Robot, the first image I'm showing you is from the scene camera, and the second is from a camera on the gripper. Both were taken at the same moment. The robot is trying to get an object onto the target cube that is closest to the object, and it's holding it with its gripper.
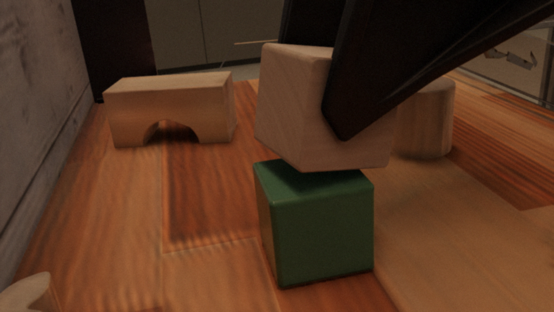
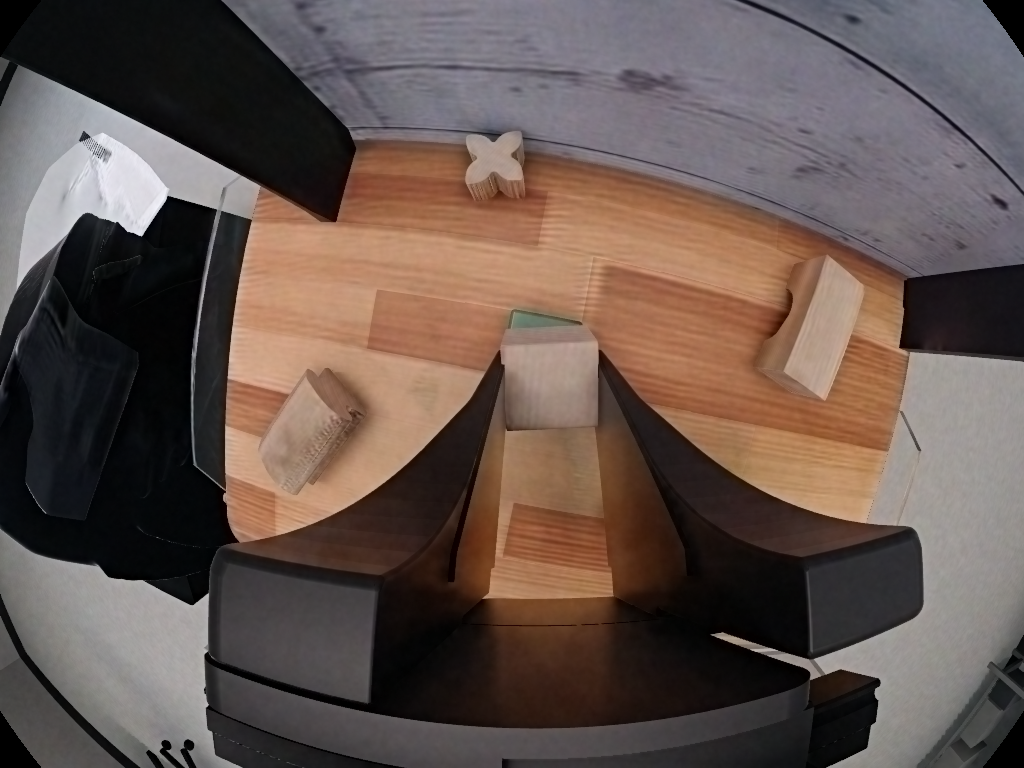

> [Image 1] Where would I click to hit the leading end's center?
[317, 153]
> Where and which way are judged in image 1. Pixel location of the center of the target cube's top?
[309, 172]
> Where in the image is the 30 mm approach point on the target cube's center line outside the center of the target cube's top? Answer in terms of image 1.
[303, 70]
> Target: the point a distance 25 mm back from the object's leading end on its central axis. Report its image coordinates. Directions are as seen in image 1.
[329, 68]
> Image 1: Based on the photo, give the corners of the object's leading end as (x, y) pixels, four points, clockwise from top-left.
[252, 140], [332, 137], [388, 167], [298, 173]
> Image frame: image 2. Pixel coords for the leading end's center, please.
[547, 364]
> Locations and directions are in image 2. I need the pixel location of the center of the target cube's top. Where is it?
[540, 352]
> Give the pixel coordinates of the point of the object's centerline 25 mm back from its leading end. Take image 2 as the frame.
[550, 385]
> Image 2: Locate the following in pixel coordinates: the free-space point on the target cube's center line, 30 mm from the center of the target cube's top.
[540, 355]
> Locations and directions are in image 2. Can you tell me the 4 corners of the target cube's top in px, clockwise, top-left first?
[511, 307], [584, 321], [569, 397], [497, 383]
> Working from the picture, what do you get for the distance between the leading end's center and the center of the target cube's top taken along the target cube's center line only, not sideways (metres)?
0.0039 m
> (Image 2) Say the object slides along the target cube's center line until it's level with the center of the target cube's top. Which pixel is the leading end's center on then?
[547, 364]
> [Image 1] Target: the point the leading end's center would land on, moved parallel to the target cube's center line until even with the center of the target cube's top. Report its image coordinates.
[318, 165]
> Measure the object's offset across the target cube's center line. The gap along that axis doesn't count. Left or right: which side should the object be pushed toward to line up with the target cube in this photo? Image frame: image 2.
left
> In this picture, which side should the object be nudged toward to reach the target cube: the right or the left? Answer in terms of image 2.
It should be nudged toward the left.
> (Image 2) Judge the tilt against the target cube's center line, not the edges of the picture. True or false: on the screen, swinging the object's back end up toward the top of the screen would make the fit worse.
False
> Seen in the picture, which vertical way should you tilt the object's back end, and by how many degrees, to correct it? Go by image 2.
Up, 12°
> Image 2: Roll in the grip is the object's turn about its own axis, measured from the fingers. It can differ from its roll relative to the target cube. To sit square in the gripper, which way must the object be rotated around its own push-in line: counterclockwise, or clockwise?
It must be rotated clockwise, by 2 degrees.
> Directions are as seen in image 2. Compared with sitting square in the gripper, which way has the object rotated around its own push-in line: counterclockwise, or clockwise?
It has rotated counterclockwise, by 2 degrees.
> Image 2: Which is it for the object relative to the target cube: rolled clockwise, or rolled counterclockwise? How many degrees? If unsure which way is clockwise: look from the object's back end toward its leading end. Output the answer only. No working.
counterclockwise, 13°
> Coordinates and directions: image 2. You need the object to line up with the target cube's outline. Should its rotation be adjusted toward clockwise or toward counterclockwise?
It should be adjusted toward clockwise.
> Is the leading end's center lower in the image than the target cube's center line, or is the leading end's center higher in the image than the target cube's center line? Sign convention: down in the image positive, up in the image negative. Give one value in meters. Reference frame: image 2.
0.0044
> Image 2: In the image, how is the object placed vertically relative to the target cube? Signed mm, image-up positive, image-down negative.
-4.4 mm
